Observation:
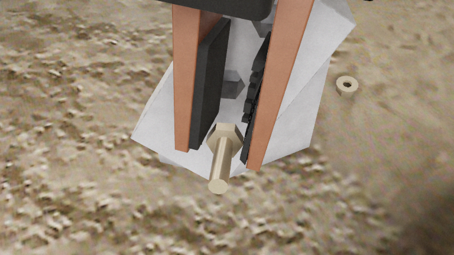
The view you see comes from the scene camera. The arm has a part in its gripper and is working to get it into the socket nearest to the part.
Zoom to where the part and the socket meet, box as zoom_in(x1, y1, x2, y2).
zoom_in(130, 45, 340, 255)
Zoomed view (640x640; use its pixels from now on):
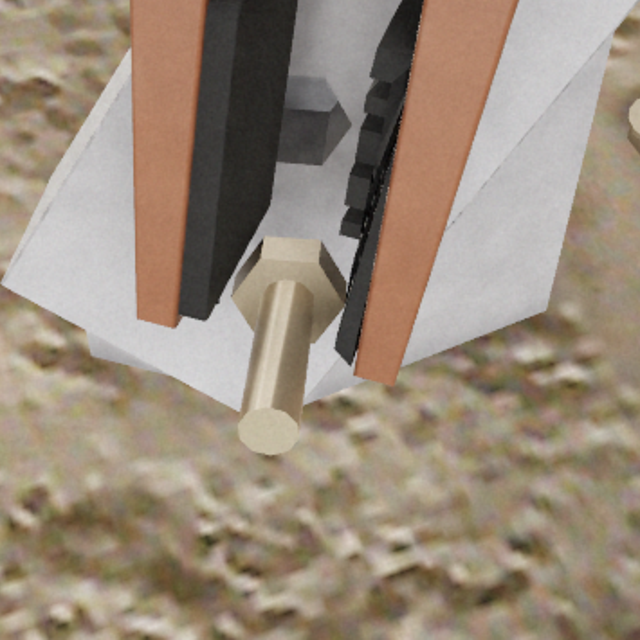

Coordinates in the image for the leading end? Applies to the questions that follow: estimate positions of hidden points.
(291, 278)

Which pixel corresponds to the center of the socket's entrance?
(294, 120)

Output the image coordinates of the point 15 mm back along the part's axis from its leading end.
(278, 361)

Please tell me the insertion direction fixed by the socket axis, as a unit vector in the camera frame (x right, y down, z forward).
[0.09, -0.54, 0.84]

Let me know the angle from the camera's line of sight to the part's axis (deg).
34.5

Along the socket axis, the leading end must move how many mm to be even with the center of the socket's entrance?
32 mm

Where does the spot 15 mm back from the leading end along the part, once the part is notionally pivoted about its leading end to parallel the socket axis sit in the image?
(277, 360)

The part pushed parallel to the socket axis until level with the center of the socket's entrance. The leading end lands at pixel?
(313, 143)

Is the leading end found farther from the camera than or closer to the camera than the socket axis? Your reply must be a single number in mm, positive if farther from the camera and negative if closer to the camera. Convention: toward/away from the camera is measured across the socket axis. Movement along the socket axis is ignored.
3

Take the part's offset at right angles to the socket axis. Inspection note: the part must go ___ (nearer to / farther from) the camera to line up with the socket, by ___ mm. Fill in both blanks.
Nearer to, 3 mm

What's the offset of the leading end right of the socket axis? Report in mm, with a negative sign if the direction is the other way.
3

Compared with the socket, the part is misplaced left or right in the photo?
Right

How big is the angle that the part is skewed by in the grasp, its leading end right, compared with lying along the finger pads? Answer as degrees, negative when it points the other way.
-9.9

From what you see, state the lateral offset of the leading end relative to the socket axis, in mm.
4
